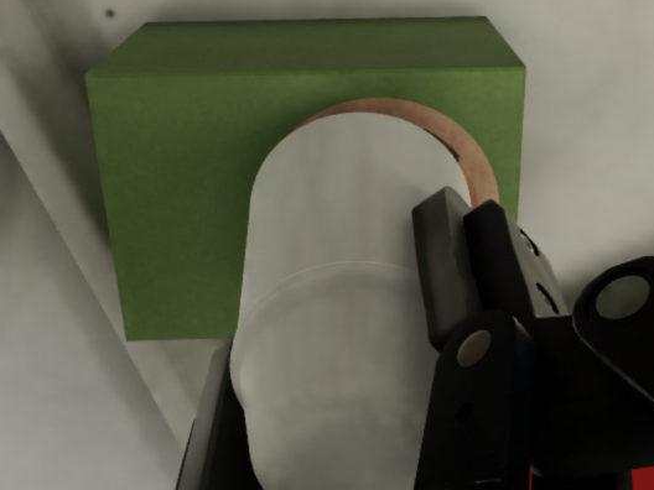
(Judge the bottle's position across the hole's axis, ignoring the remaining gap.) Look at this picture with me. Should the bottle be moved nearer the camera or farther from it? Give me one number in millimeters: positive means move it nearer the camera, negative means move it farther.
-9.2 mm
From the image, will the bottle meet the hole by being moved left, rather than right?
No
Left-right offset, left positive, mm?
3.8 mm
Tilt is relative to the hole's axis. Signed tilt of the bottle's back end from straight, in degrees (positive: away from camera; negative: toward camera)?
+7°
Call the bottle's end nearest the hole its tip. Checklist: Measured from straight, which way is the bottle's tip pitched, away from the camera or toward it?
The tip is pitched 7° toward the camera.
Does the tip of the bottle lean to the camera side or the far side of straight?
It leans to the camera side, by 7°.
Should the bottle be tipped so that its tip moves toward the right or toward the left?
Its tip should move toward the left.
